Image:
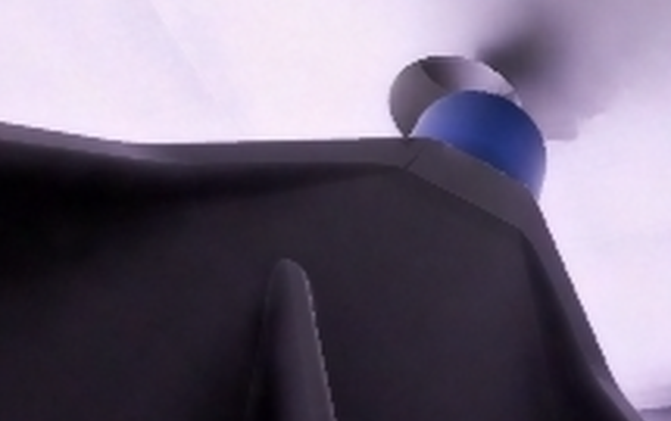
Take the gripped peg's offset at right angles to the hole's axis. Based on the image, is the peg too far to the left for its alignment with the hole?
No
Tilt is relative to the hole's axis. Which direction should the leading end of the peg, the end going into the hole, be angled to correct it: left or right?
left
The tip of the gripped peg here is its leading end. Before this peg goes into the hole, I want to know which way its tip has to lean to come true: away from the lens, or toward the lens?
Toward the lens
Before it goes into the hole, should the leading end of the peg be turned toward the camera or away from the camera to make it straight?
toward
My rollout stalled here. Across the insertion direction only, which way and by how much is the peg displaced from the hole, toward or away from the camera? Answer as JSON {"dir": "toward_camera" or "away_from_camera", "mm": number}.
{"dir": "toward_camera", "mm": 2}
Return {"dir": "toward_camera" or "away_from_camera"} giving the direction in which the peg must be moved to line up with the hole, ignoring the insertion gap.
{"dir": "away_from_camera"}
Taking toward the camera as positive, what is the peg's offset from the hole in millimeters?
2 mm
